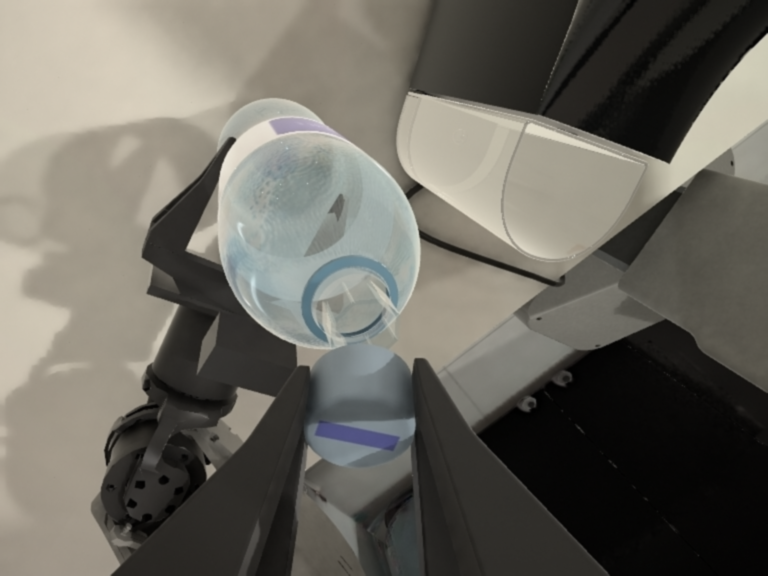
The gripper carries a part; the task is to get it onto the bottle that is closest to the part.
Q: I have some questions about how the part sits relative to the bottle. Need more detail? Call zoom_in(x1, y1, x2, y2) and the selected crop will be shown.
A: zoom_in(210, 270, 450, 510)
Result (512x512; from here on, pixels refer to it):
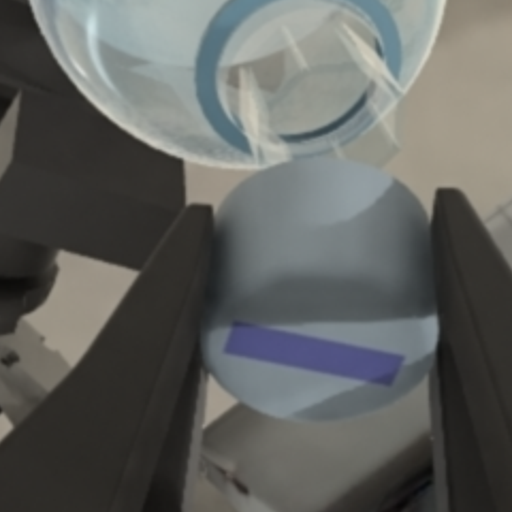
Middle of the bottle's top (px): (332, 131)
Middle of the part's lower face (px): (321, 243)
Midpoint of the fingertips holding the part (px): (322, 229)
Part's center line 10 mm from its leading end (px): (320, 302)
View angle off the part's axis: 44°
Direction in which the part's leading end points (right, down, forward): [-0.03, -0.55, 0.84]
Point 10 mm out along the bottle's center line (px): (352, 169)
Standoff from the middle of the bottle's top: 15.5 mm
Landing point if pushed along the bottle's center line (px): (294, 178)

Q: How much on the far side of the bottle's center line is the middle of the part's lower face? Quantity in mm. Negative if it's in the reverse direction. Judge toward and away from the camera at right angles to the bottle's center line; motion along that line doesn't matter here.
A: 4.5

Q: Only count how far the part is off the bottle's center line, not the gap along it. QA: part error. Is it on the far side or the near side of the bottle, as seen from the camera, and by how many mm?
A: Far side, 4.5 mm

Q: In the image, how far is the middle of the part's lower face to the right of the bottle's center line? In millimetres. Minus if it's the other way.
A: -7.6

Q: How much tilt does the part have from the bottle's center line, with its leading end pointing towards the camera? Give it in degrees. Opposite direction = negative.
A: 1

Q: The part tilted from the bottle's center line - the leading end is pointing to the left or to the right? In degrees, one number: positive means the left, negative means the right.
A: -17

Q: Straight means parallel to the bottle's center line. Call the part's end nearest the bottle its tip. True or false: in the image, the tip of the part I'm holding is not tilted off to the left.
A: True
